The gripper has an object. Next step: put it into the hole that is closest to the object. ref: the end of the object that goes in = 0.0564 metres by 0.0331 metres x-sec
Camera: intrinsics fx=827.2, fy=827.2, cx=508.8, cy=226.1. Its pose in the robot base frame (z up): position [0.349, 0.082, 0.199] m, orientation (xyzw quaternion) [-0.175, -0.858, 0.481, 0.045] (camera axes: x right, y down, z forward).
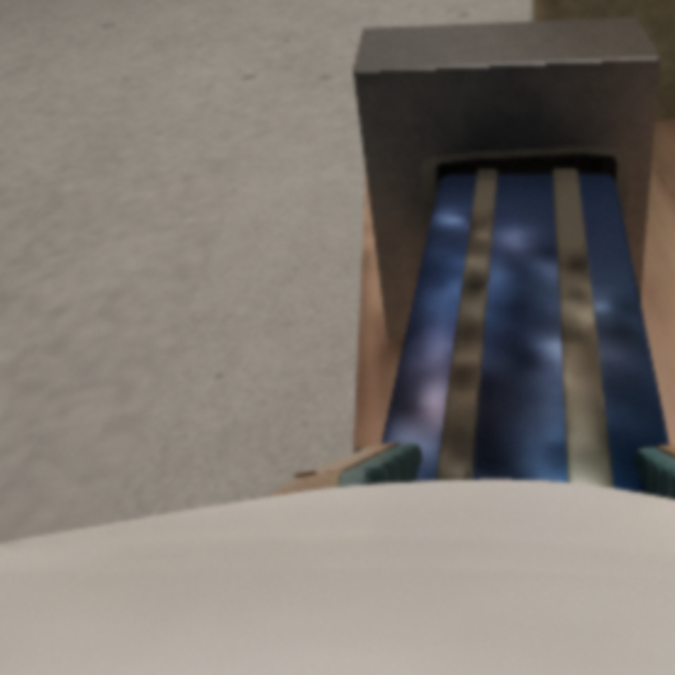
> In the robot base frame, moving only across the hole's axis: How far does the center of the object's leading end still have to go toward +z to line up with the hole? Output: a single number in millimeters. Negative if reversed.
0.2
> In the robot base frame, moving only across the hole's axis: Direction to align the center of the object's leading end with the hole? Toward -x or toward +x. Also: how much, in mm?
0.1 mm -x
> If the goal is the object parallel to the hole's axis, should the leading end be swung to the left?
Yes
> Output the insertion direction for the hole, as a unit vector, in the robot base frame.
[-0.28, -0.96, 0.00]
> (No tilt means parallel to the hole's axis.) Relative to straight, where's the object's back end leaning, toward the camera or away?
It's leaning toward the camera.
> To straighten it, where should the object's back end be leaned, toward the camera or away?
It should be leaned away from the camera.
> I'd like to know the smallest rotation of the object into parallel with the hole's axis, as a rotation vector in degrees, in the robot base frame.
[-3, 1, 5]
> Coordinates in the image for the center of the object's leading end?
(527, 212)
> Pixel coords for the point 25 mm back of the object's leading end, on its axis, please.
(527, 251)
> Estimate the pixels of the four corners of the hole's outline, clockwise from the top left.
(432, 161), (617, 151), (612, 245), (440, 255)
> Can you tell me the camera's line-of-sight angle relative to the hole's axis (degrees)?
31
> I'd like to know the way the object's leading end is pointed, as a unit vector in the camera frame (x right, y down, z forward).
[0.02, -0.48, 0.88]
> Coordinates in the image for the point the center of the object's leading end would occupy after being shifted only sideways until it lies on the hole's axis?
(527, 212)
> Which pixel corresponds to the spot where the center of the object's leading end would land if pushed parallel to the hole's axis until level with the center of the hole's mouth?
(526, 205)
